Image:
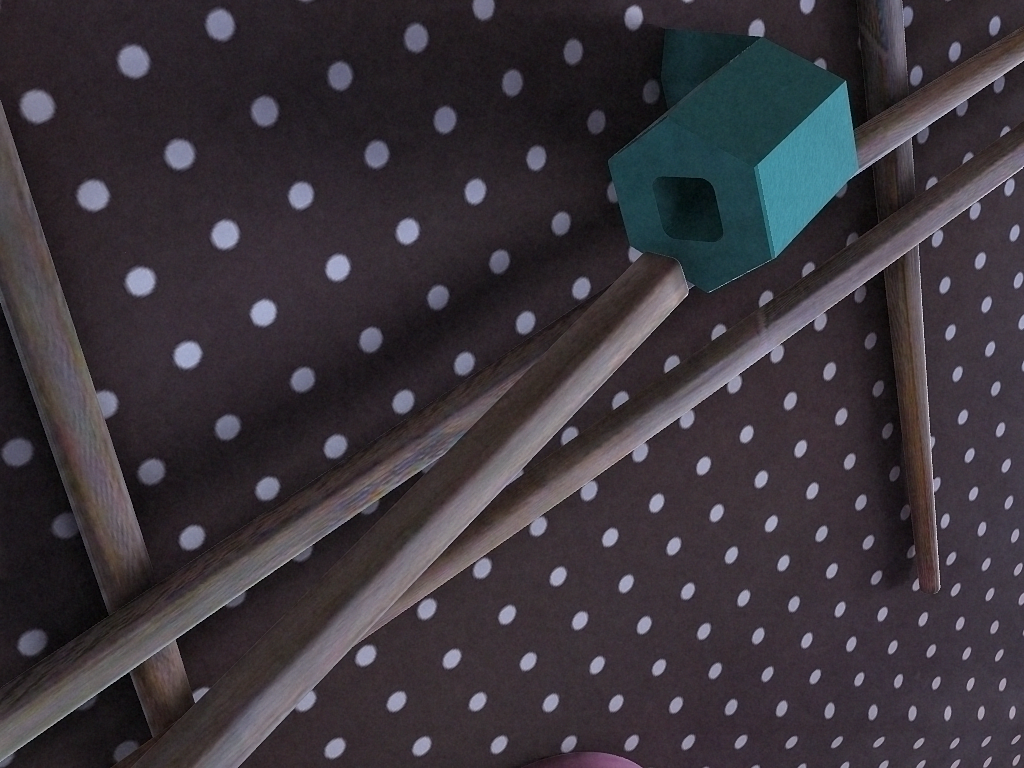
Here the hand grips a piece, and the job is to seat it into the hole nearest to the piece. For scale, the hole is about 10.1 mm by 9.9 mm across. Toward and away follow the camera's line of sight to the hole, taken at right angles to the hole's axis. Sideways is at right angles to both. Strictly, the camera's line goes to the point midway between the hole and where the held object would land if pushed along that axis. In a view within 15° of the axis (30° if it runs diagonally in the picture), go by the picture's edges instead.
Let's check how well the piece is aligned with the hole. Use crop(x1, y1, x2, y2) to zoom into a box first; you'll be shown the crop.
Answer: crop(500, 120, 880, 500)
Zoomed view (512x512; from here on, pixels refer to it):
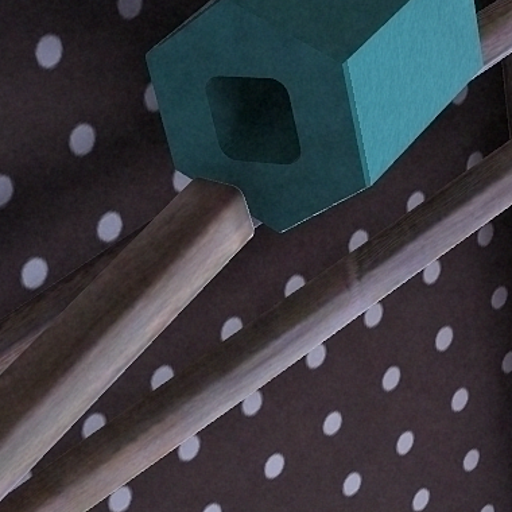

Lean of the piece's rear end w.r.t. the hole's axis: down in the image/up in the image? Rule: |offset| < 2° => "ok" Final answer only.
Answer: ok

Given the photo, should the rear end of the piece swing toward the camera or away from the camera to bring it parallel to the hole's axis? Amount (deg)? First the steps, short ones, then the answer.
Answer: Leading end at (226, 204)
30 mm back along its center line: (26, 406)
If it were straight, that would be at (43, 381)
The difference has a component of 33.7 px away from the camera
At about 6.19 px/mm, that's 33.7 / 6.19 = 5.4 mm
Its rear end leans asin(5.4 / 30) = 10° that way, so its leading end points toward the camera
=> 10° toward

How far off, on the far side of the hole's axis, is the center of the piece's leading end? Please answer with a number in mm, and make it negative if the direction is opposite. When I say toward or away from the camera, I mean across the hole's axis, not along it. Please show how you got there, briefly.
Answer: Leading end at (226, 204), hole at (252, 120)
Gap along the axis ≈ 11.1 mm
Pushed straight in, it lands at (283, 148)
Its miss has a component of 3.4 px toward the camera
Scale that way ≈ 7.21 px/mm
Offset = 3.4 / 7.21 = 0.5 mm
=> -0.5

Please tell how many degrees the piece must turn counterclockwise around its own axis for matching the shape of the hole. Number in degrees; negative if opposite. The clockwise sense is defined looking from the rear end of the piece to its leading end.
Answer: +3

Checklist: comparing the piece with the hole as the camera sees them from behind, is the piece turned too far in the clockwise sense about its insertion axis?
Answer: Yes

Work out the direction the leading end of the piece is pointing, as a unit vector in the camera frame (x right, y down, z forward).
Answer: [0.65, -0.65, 0.40]

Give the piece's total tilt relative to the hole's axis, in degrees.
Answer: 11
